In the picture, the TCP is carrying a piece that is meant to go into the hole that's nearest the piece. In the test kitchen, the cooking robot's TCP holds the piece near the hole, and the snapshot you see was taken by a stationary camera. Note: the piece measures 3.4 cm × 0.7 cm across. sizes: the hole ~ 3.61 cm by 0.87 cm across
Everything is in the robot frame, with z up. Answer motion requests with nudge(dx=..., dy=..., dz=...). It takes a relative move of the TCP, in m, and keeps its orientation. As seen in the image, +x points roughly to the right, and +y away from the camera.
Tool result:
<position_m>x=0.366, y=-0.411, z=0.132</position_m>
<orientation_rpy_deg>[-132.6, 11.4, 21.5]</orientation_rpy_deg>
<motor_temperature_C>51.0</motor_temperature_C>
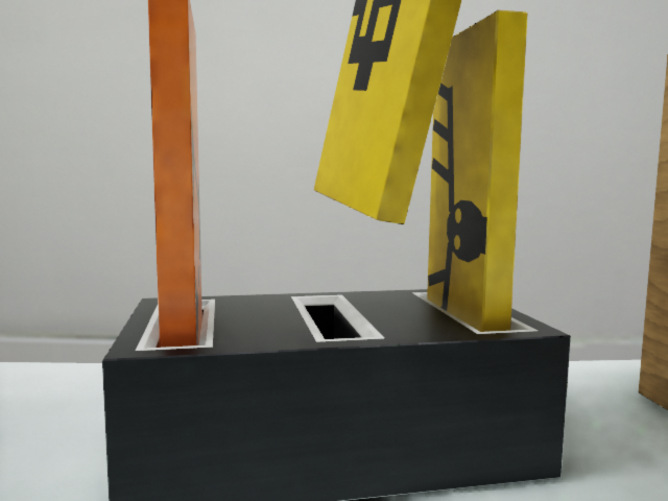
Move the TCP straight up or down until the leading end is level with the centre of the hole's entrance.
nudge(dx=0.000, dy=0.000, dz=-0.026)
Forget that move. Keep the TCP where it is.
nudge(dx=0.000, dy=0.000, dz=0.000)
